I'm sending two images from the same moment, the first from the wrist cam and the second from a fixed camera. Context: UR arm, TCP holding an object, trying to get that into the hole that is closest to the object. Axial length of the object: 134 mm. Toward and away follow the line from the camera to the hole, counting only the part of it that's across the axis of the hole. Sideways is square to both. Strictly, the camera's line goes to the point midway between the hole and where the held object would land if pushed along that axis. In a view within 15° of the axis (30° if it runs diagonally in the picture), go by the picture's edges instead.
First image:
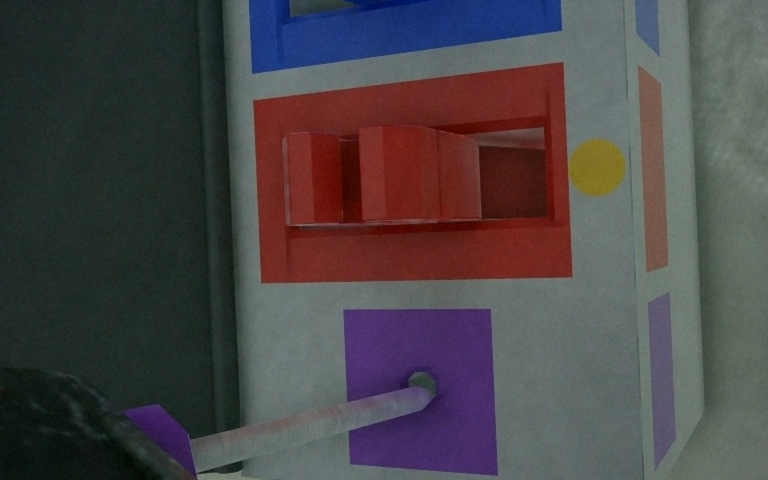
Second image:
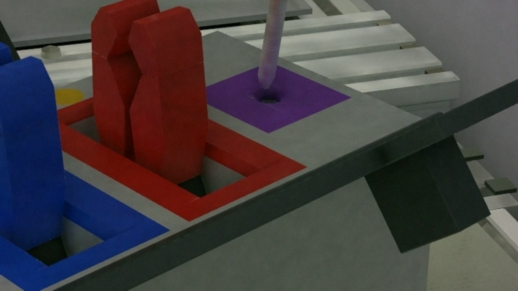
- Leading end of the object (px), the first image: (427, 395)
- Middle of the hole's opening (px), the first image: (417, 389)
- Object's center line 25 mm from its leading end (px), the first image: (352, 415)
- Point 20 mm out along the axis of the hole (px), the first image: (376, 407)
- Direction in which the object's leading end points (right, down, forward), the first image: [0.60, -0.01, 0.80]
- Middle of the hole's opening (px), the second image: (269, 95)
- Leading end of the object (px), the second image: (264, 87)
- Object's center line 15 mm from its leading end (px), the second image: (271, 44)
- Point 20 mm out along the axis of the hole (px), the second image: (270, 32)
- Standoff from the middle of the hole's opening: 1.5 mm
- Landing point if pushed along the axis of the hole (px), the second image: (264, 91)
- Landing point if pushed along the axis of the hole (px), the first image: (430, 394)
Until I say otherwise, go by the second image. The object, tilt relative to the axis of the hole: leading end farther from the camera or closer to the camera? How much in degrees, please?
9° farther
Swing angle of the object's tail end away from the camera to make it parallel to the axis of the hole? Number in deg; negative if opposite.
9
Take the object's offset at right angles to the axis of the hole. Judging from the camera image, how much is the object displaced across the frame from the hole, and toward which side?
1.4 mm toward the left
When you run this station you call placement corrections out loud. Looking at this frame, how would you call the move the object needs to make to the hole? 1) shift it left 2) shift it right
2
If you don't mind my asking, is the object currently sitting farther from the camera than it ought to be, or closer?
farther
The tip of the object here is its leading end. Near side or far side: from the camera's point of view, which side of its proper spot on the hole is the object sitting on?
Far side
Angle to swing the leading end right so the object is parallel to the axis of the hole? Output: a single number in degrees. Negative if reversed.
7
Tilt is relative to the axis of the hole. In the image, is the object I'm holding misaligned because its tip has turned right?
No
